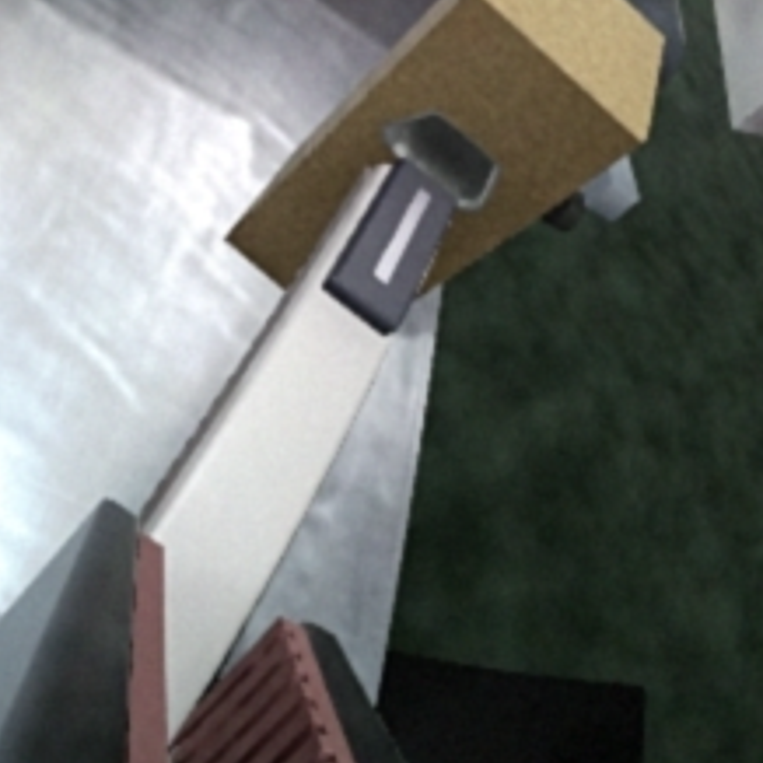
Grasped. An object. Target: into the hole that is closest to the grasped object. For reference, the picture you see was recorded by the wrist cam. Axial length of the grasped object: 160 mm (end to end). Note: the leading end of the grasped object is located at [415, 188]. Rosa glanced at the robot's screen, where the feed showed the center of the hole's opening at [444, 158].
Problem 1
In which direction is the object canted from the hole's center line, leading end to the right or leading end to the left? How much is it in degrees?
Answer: left, 1.1 deg

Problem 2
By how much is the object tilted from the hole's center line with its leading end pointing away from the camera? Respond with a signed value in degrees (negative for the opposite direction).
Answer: -1.1

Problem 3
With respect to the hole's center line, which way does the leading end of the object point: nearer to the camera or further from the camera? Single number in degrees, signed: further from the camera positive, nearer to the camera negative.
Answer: -1.1

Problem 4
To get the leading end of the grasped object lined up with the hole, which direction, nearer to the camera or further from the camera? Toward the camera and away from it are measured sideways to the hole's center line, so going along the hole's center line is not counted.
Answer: nearer

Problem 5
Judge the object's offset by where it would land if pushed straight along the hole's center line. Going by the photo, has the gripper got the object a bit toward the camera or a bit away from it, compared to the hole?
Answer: A bit away from the camera, 5.1 mm.

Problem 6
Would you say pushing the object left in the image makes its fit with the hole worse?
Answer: Yes

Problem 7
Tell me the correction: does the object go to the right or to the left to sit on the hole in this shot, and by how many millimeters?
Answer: To the right, 1.6 millimeters
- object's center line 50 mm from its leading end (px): [273, 443]
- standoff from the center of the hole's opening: 4.0 mm
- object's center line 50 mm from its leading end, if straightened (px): [268, 436]
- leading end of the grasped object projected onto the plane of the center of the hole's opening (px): [424, 174]
